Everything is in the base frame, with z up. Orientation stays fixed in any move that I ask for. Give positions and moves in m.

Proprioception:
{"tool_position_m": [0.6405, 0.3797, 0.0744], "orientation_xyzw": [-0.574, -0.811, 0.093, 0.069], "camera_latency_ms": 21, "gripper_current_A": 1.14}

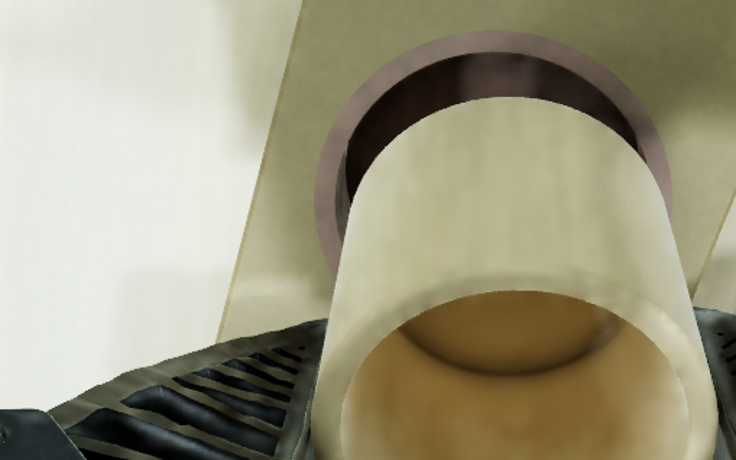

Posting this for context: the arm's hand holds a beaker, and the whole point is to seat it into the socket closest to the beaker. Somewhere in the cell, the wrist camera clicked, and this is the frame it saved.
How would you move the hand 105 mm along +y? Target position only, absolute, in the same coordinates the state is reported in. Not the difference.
[0.6405, 0.4847, 0.0744]
